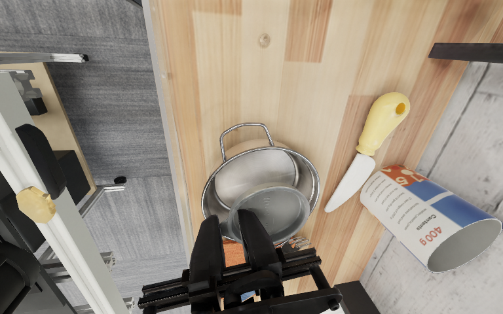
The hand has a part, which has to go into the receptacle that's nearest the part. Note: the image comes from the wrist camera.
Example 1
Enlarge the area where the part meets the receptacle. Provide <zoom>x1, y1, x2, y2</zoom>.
<zoom>110, 80, 340, 310</zoom>
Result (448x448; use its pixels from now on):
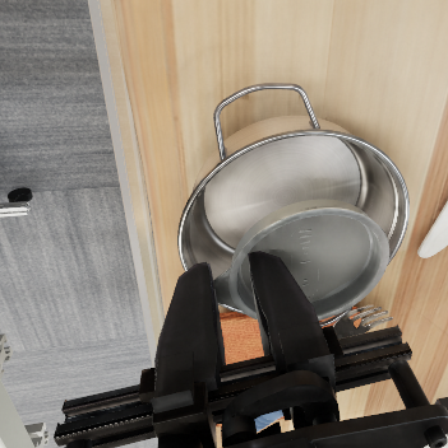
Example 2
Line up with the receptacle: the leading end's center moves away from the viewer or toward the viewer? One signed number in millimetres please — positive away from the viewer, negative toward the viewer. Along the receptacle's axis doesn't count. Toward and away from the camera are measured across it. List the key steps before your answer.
Leading end at (306, 257), receptacle at (299, 237)
Gap along the axis ≈ 6.0 mm
Pushed straight in, it lands at (302, 247)
Its miss has a component of 9.8 px away from the viewer
Scale that way ≈ 1.78 px/mm
Offset = 9.8 / 1.78 = 5.5 mm
=> -5.5
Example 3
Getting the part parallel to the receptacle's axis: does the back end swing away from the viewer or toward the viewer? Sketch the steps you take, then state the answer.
If it were straight, the part would be seen about 46° from end-on
It's seen about 50° from end-on
Its back end leans 50 - 46 = 4° away from the viewer, so its leading end points toward the viewer
=> Toward
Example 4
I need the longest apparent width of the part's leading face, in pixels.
151 px
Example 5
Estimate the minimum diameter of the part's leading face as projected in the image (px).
101 px
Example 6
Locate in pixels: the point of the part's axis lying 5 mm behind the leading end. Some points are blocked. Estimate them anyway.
(309, 267)
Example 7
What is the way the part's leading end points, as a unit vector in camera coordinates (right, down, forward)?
[-0.20, -0.52, 0.83]
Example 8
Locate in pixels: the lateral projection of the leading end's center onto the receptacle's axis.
(303, 247)
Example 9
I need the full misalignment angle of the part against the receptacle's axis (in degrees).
4°
